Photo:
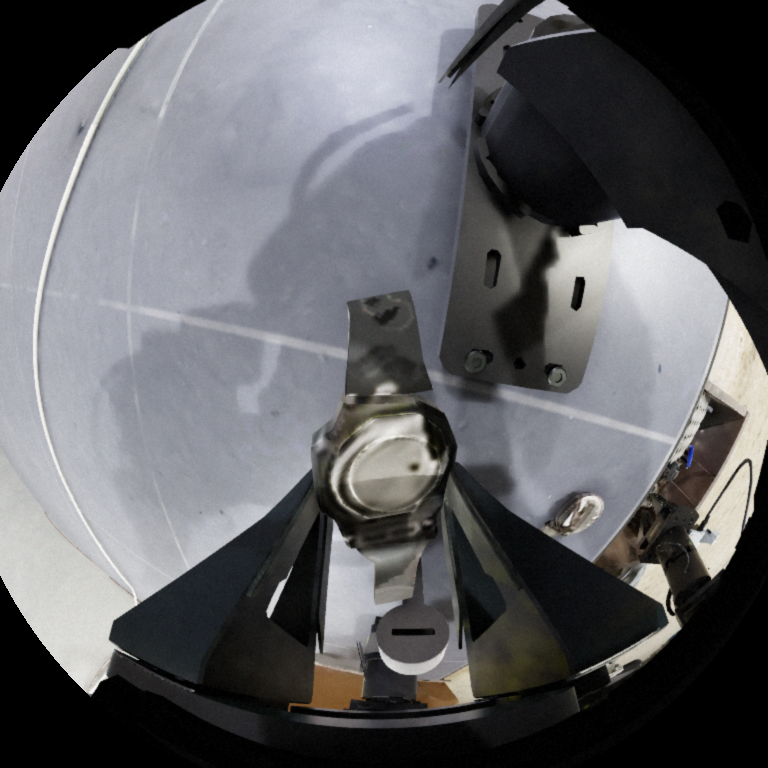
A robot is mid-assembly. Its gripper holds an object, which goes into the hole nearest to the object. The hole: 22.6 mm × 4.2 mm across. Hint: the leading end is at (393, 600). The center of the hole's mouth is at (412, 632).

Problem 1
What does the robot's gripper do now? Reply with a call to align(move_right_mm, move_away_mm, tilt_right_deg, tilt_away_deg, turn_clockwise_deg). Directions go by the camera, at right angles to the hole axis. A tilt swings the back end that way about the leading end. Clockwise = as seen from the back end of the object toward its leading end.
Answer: align(9.5, -17.3, 0, 0, 17)
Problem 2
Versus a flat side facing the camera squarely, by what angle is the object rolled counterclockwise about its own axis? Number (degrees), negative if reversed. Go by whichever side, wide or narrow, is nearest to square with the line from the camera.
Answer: 11.2
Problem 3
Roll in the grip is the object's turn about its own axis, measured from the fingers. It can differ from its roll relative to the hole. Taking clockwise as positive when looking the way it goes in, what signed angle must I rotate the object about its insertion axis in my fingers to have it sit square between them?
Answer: 12.4°
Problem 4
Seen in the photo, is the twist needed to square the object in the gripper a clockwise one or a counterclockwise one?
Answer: It's a clockwise twist.
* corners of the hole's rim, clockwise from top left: (391, 628), (434, 628), (435, 634), (390, 635)
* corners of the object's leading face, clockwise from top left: (374, 602), (411, 594), (412, 597), (375, 606)
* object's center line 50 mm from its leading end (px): (390, 548)
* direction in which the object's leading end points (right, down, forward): [0.05, 0.93, 0.35]
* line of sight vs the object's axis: 27.3 degrees
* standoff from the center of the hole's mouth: 7.3 mm
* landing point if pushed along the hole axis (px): (394, 606)
